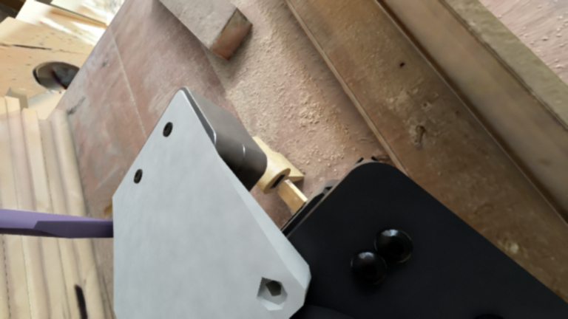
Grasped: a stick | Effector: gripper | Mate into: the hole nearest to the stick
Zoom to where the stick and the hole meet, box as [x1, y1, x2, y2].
[230, 130, 330, 230]
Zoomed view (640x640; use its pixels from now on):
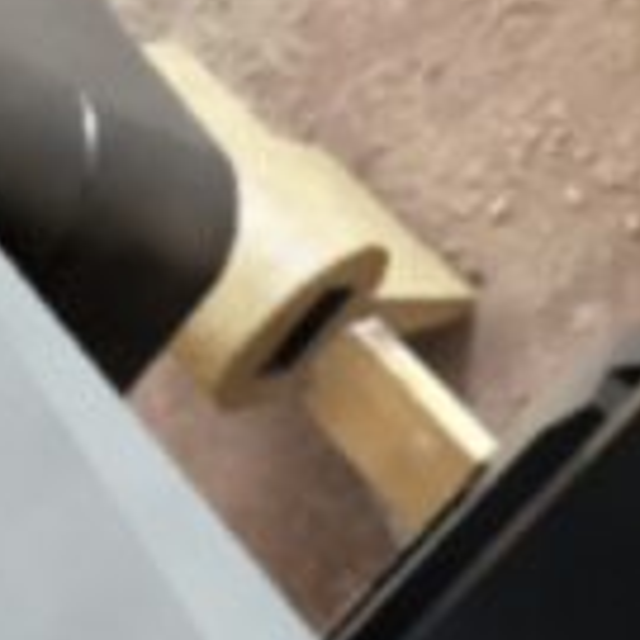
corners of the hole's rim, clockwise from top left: x=326, y=288, x=358, y=286, x=287, y=370, x=252, y=377
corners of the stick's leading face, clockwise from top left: x=345, y=319, x=373, y=312, x=316, y=384, x=286, y=394

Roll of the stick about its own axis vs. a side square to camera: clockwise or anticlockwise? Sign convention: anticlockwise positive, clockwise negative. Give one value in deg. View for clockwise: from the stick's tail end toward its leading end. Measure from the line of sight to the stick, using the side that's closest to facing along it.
+27
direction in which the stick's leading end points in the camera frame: [-0.67, -0.66, 0.34]
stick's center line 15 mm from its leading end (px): x=417, y=444
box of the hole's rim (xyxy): [252, 286, 358, 377]
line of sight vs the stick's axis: 75 deg
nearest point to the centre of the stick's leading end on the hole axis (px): x=331, y=357
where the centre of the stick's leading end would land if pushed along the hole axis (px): x=304, y=326
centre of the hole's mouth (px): x=306, y=331
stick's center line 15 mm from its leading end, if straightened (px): x=417, y=444
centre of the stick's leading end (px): x=330, y=353
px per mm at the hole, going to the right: 8.3
